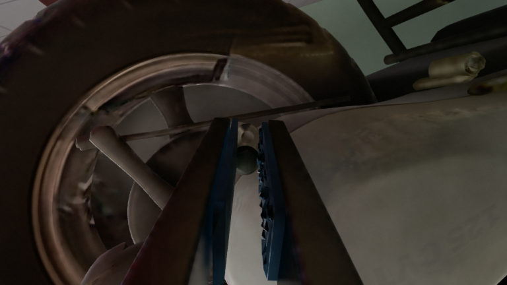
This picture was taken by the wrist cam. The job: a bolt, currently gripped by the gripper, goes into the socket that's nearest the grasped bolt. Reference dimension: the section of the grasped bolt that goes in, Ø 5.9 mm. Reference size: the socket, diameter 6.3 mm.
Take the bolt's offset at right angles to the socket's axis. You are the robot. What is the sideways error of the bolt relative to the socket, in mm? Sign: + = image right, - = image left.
-6.7 mm
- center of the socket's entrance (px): (247, 136)
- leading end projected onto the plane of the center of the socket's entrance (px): (235, 148)
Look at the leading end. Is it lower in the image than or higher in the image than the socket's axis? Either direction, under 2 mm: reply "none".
lower
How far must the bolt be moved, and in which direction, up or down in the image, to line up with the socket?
6.4 mm up
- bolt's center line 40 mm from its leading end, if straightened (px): (258, 164)
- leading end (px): (237, 149)
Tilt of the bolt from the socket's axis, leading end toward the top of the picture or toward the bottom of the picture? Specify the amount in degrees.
down, 1°
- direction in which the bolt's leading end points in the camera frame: [-0.15, -0.10, 0.98]
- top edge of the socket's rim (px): (247, 131)
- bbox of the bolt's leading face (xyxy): [232, 144, 243, 155]
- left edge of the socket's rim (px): (241, 136)
